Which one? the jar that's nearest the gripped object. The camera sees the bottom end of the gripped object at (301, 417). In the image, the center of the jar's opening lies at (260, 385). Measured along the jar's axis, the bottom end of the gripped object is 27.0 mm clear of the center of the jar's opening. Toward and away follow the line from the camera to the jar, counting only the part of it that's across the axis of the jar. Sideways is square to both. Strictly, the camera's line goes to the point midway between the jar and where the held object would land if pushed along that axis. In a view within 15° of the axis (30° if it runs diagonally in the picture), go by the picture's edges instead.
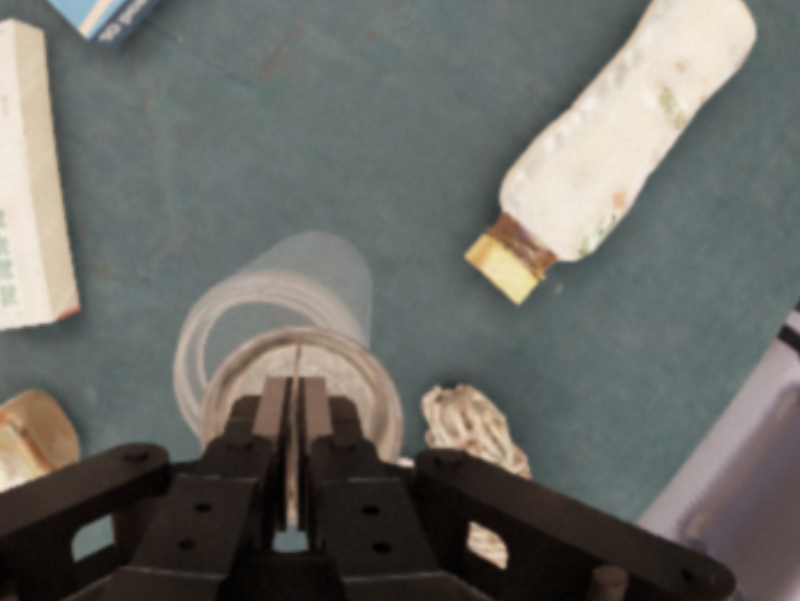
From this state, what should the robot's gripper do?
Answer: Swing the gripped object's rear end 2.3° left and 10.9° away from the camera, pivoting on its leading end. Move the gripped object 14.6 mm left and 6.4 mm away from the camera. Then guide it straight in.
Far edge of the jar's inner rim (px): (231, 454)
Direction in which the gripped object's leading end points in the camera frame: [-0.01, -0.07, 1.00]
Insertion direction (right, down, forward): [0.10, -0.22, 0.97]
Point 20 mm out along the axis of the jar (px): (248, 406)
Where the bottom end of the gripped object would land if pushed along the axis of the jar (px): (311, 386)
